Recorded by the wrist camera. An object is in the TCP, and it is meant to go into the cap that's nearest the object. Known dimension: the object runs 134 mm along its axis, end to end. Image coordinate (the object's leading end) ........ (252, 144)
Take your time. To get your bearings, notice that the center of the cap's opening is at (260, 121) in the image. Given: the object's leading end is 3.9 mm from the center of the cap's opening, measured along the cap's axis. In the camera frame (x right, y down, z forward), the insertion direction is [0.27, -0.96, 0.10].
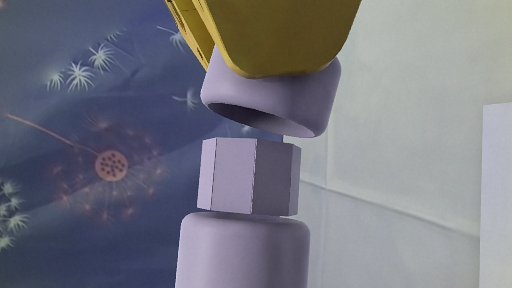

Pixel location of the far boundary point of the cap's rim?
(258, 128)

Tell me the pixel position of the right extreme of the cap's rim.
(314, 136)

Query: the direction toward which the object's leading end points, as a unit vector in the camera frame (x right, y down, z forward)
[0.08, -0.99, 0.11]

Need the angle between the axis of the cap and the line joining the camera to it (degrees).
81 deg

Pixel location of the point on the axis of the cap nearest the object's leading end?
(254, 143)

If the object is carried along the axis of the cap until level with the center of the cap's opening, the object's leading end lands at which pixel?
(258, 122)

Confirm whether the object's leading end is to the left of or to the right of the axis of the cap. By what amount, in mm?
0 mm

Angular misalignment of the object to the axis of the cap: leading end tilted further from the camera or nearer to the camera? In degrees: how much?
further, 1 deg

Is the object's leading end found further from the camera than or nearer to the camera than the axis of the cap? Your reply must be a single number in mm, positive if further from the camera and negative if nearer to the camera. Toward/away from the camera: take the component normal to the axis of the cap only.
3

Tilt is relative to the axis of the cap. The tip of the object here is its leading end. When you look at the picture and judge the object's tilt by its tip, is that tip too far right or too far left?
The tip is too far left.

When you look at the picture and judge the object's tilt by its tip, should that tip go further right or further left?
The tip should go further right.
